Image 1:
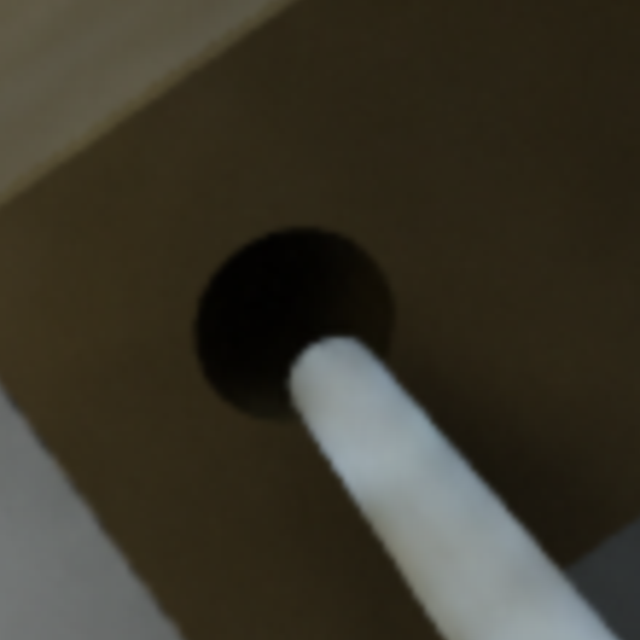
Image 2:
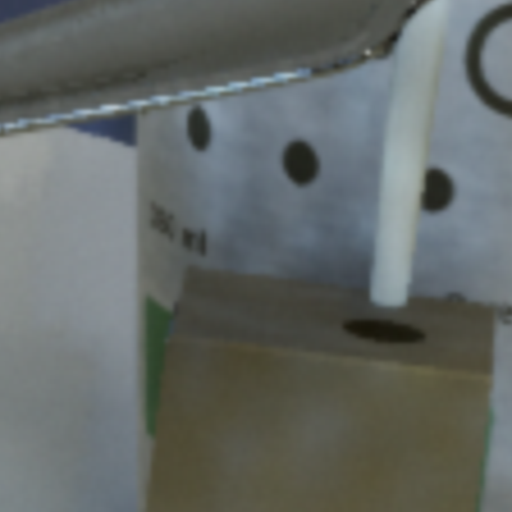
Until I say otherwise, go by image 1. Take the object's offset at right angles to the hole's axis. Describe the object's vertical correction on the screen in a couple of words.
Move it up

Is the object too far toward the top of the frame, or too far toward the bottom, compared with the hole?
Too far toward the bottom

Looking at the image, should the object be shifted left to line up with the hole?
Yes

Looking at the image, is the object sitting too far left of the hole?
No
